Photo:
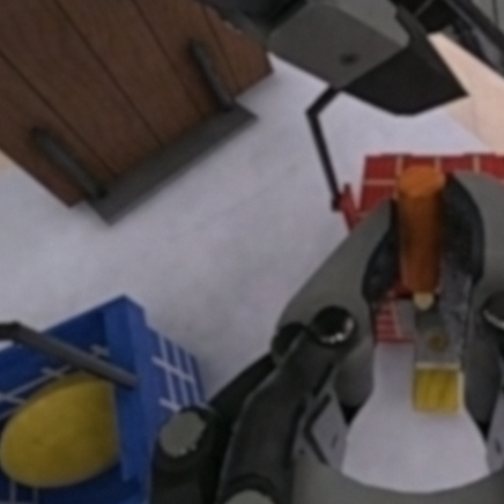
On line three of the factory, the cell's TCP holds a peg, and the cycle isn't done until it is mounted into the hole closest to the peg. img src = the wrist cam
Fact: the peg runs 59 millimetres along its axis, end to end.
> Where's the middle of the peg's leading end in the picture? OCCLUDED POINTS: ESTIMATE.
[423, 305]
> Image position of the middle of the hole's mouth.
[436, 340]
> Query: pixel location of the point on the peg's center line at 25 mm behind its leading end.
[422, 260]
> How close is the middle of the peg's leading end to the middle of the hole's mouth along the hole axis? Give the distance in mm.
19.6 mm
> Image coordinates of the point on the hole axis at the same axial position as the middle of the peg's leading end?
[437, 321]
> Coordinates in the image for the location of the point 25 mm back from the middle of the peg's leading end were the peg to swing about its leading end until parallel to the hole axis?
[421, 273]
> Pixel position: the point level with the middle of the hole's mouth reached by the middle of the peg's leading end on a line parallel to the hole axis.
[424, 324]
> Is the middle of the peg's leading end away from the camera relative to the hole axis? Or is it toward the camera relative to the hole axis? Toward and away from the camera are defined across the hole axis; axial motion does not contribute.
away
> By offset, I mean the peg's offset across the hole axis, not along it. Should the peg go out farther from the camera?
No
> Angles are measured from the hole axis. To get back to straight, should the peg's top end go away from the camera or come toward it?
Toward
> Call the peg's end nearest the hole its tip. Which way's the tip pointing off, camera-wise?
Toward the camera.
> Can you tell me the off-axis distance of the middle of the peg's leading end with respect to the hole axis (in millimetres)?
7.8
